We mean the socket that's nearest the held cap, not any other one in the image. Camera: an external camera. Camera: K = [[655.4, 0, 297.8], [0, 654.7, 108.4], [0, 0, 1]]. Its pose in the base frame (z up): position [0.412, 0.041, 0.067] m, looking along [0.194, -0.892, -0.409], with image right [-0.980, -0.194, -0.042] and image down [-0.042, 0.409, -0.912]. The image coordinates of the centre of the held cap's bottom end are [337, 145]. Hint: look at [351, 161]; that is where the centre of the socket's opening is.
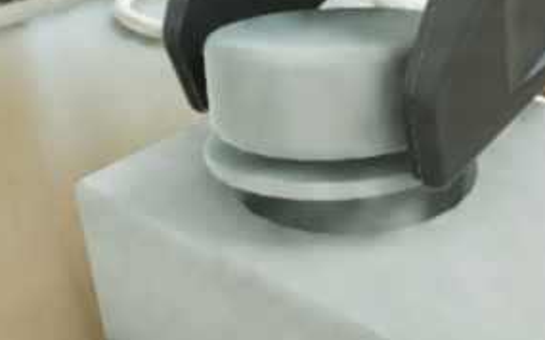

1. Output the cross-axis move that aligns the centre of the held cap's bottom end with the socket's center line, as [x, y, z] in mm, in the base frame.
[-1.1, -4.7, 0.0]
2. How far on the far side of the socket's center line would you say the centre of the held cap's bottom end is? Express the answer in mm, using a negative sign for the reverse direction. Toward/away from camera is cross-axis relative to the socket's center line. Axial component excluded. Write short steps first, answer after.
Leading end at [337, 145], socket at [351, 161]
Gap along the axis ≈ 4.6 mm
Pushed straight in, it lands at [337, 179]
Its miss has a component of 18.2 px to the near side
Scale that way ≈ 4.06 px/mm
Offset = 18.2 / 4.06 = 4.5 mm
=> -4.5
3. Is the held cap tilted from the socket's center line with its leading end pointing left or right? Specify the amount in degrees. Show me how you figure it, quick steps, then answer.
Leading end at [337, 145]
10 mm back along its center line: [333, 61]
If it were straight, that would be at [335, 64]
The difference has a component of 1.7 px left
At about 9.02 px/mm, that's 1.7 / 9.02 = 0.2 mm
Its upper end leans asin(0.2 / 10) = 1° that way, so its leading end points right
=> right, 1°
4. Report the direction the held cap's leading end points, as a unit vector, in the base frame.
[-0.04, 0.12, -0.99]
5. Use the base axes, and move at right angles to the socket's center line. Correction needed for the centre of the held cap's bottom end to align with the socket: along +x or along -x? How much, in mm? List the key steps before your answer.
Move right ≈ 1.7 mm, along [-0.99, -0.14, 0.00]
Move to the far side ≈ 4.5 mm, along [0.14, -0.99, 0.00]
x: 1.7 × -0.99 + 4.5 × 0.14 = -1.1 mm
=> -x, 1.1 mm
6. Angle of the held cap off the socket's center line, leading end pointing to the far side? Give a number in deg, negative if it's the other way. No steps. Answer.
-7
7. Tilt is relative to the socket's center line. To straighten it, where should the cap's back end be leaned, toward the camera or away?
It should be leaned toward the camera.
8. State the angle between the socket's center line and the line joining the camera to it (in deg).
61°
